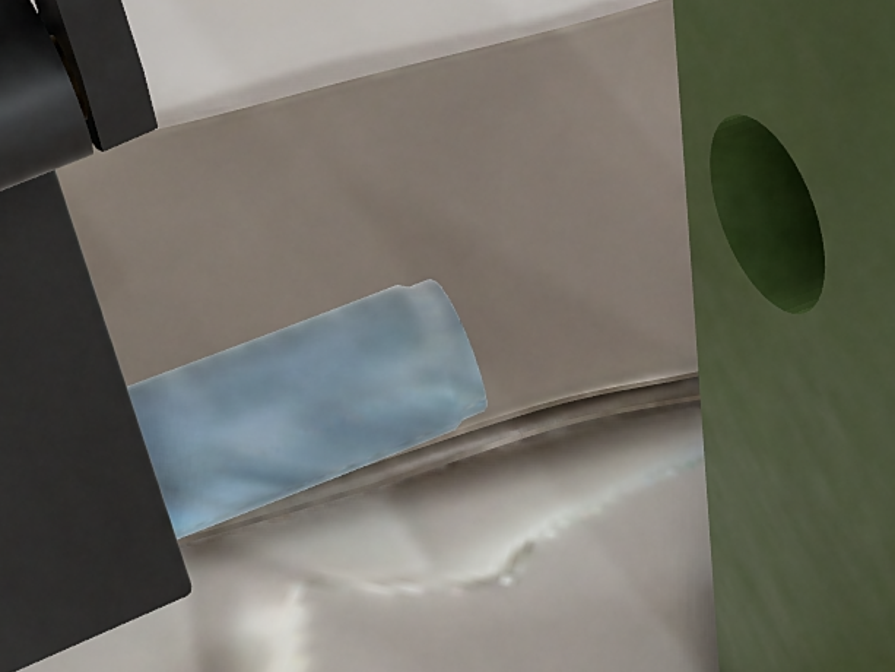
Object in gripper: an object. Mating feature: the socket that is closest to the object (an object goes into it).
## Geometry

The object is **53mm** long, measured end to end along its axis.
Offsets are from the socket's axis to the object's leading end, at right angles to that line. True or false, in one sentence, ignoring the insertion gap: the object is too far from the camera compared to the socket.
True, it is too far from the camera.
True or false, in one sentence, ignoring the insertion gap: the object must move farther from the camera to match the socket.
False, it must not move farther from the camera.
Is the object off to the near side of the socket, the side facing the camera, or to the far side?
far
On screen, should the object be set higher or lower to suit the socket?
higher
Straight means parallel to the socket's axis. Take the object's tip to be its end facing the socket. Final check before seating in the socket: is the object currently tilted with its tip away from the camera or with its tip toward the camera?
It is tilted with its tip 7° toward the camera.
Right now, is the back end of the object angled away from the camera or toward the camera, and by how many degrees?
Away from the camera, 7 degrees
